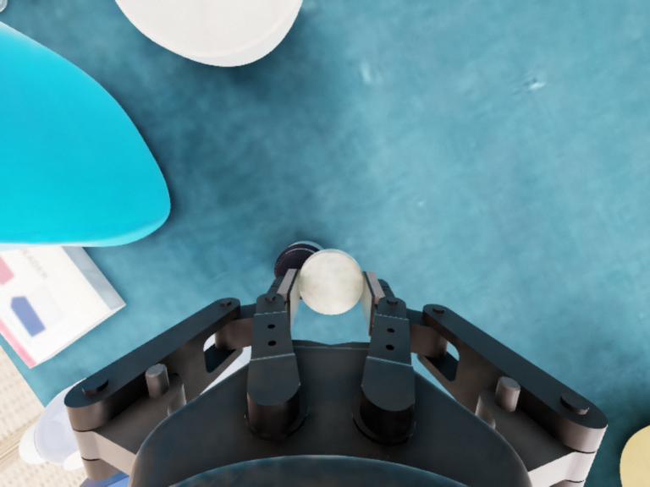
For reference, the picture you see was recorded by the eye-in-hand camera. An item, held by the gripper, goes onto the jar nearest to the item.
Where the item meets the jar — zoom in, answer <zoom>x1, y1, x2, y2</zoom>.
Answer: <zoom>210, 210, 380, 380</zoom>
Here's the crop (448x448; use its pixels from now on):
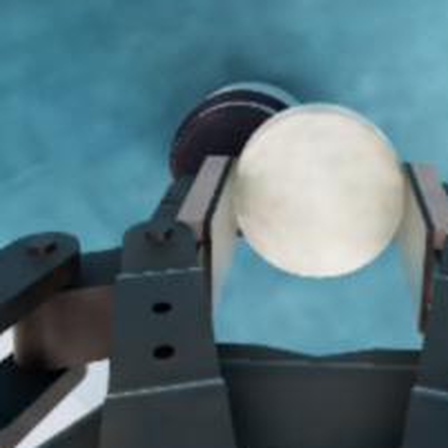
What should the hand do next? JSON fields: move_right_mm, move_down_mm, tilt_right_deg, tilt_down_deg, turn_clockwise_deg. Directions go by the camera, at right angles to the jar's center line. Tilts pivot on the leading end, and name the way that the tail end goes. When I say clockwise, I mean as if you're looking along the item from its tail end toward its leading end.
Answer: {"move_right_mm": -20.5, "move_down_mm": -0.9, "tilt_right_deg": 0, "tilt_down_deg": -4, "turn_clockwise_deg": 0}
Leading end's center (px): (318, 182)
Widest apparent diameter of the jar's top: 135 px
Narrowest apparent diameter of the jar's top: 131 px
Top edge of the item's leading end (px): (318, 102)
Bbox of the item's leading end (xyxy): [237, 103, 400, 258]
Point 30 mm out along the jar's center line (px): (219, 207)
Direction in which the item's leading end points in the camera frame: [0.03, -0.19, 0.98]
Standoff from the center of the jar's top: 5.4 mm
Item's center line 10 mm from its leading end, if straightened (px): (318, 193)
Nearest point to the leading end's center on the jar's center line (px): (235, 178)
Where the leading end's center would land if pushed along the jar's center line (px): (318, 177)
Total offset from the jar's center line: 20.5 mm
